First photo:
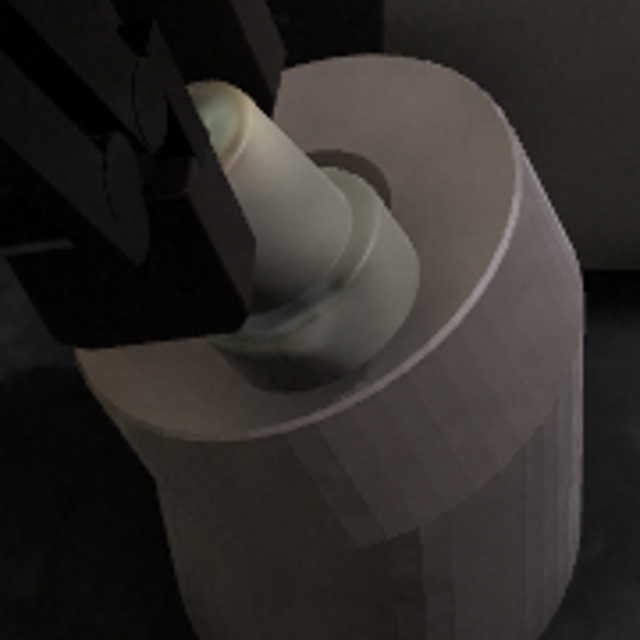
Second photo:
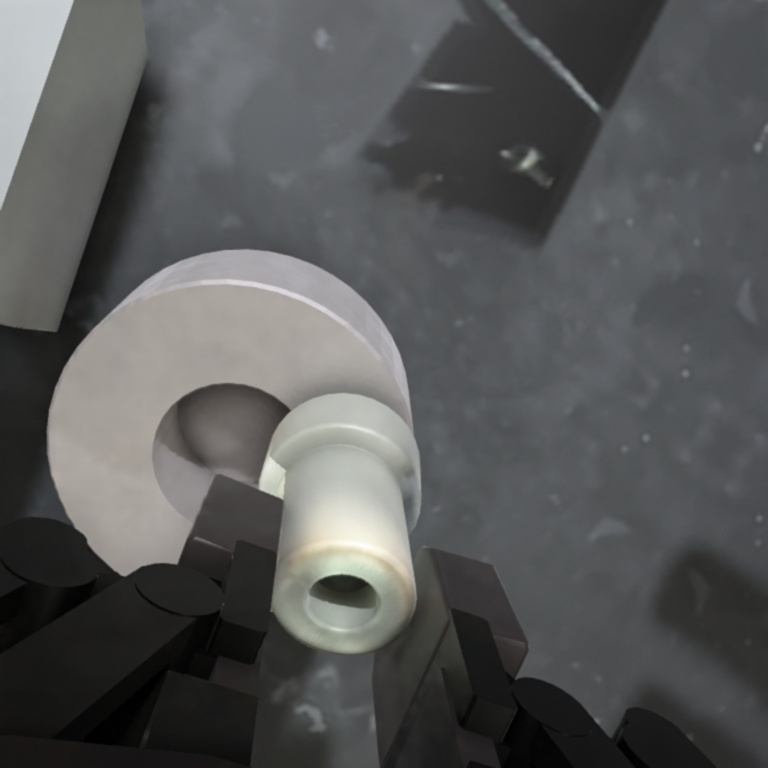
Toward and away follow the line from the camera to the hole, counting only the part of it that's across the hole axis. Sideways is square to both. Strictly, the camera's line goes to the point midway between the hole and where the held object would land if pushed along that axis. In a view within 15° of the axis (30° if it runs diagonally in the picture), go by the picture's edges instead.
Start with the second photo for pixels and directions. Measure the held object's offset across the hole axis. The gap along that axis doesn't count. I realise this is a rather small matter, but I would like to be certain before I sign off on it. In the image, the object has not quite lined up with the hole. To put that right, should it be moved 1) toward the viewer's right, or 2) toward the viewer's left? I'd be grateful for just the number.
2
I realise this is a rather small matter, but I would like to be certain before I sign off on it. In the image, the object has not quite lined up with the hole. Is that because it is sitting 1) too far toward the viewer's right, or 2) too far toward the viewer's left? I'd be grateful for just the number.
1
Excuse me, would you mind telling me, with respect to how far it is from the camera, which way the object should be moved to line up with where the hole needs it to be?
Farther from the camera
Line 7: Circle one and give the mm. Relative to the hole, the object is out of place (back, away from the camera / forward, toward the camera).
Forward, toward the camera, 4.2 mm
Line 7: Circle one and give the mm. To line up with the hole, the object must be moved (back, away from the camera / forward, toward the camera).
Back, away from the camera, 4.2 mm
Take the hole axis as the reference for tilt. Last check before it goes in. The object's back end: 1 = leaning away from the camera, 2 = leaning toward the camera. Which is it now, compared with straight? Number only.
1
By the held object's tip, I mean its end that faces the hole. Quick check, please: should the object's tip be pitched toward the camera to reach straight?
No
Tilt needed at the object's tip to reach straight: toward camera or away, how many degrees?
Away, 3.4°
